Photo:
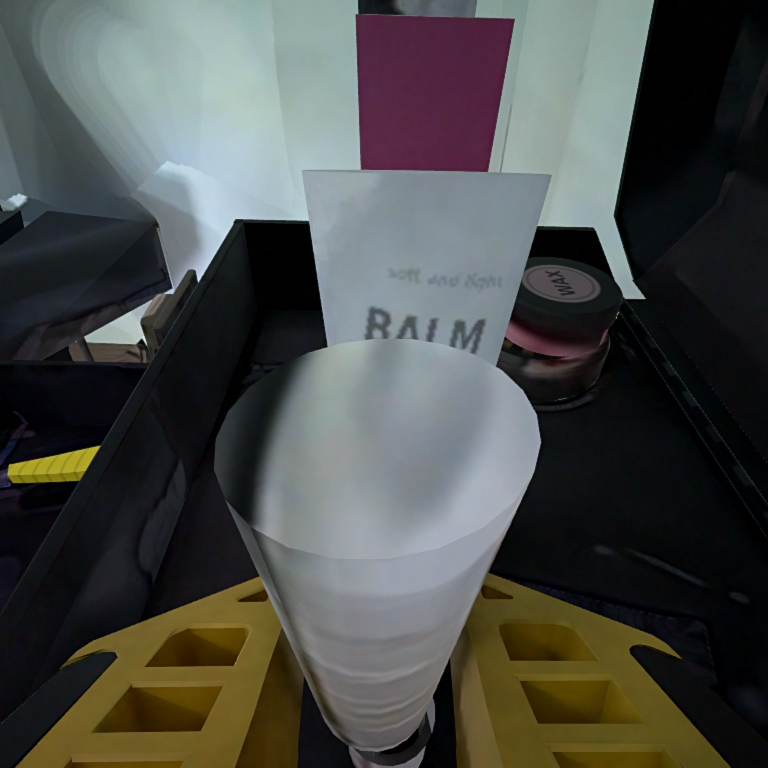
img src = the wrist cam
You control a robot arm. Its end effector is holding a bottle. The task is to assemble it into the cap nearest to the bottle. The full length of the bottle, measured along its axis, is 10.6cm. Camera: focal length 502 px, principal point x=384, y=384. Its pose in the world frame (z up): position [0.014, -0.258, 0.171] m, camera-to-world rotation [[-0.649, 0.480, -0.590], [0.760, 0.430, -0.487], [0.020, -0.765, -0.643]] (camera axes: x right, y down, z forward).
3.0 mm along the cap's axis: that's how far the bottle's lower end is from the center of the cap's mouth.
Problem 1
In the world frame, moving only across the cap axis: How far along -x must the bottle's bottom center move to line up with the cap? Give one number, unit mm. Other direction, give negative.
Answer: 3.9
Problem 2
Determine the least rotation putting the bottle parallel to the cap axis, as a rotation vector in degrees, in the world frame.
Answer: [3, -3, 0]
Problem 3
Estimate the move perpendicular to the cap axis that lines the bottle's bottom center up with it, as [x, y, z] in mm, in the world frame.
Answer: [-3.9, 1.9, 0.0]
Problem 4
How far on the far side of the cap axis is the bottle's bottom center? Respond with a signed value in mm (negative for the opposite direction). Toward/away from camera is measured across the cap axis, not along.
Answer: -1.9
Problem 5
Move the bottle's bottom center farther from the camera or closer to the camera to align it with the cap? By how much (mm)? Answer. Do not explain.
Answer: Farther, 1.9 mm
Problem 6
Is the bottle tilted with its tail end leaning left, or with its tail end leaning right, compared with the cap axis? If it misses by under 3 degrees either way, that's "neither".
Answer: neither
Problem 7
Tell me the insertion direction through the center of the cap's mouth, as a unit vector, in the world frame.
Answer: [0.00, 0.00, -1.00]
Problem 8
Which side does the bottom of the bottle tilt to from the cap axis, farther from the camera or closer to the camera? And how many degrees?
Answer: Farther, 4 degrees
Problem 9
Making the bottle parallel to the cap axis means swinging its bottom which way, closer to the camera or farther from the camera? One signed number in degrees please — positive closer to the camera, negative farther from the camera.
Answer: 4
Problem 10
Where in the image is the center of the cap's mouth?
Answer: x=388, y=709
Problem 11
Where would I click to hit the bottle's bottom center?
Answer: x=372, y=713
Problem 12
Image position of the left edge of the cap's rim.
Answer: x=350, y=707
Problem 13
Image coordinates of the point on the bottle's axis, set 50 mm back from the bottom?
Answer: x=374, y=636
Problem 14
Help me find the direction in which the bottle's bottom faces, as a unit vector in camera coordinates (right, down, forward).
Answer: [-0.02, 0.72, 0.69]
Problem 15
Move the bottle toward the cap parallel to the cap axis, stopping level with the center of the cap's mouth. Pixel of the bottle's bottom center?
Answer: x=372, y=717
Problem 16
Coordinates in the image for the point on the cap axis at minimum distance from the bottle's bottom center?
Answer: x=388, y=705
